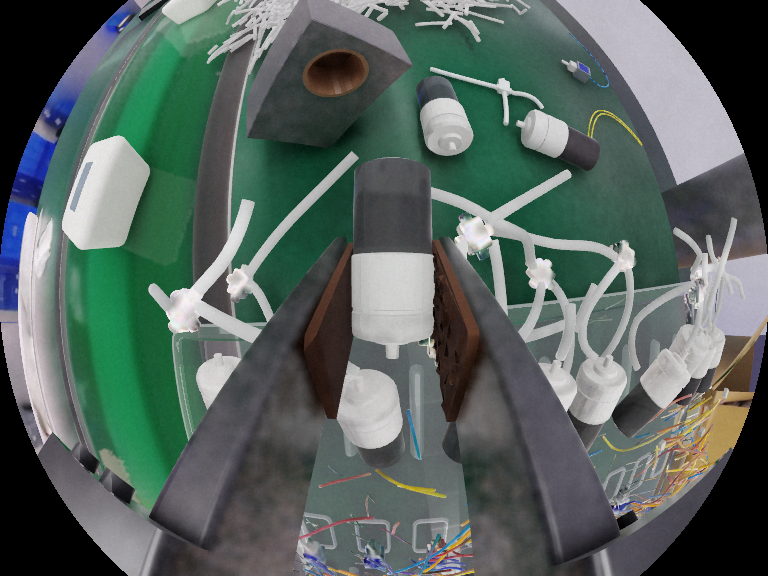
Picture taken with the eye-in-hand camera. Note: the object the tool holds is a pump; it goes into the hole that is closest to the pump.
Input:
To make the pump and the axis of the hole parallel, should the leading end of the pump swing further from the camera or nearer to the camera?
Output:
further
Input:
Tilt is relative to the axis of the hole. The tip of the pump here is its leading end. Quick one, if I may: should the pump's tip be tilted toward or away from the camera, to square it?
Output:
Away
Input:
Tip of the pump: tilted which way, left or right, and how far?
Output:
15° to the right
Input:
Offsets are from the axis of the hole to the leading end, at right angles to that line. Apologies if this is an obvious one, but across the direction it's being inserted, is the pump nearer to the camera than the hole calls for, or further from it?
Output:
nearer
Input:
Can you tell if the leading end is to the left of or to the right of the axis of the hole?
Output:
right
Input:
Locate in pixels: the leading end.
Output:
(392, 167)
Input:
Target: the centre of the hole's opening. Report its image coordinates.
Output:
(336, 74)
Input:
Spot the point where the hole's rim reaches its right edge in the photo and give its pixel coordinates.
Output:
(364, 66)
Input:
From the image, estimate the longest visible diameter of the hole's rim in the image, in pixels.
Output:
59 px
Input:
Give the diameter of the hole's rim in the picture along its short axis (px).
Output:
41 px
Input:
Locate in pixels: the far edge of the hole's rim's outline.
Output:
(342, 92)
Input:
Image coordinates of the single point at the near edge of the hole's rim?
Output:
(328, 53)
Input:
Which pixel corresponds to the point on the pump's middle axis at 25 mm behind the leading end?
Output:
(392, 242)
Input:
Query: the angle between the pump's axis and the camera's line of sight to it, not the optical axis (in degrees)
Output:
67 degrees
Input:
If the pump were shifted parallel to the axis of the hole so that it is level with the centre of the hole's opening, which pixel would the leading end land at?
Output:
(355, 59)
